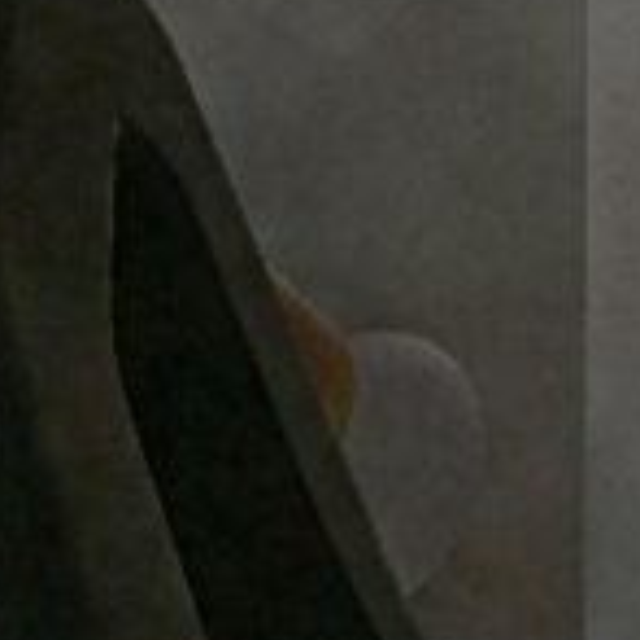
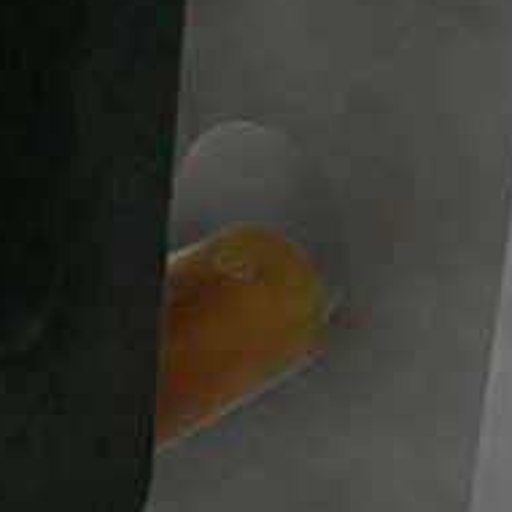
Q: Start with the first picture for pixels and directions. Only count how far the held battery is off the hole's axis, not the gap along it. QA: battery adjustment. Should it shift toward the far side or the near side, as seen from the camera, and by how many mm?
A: Near side, 4.2 mm
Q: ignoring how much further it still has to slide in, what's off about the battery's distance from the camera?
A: it's too far
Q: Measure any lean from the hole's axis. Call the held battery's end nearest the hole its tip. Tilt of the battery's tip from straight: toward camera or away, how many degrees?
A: Toward, 3°
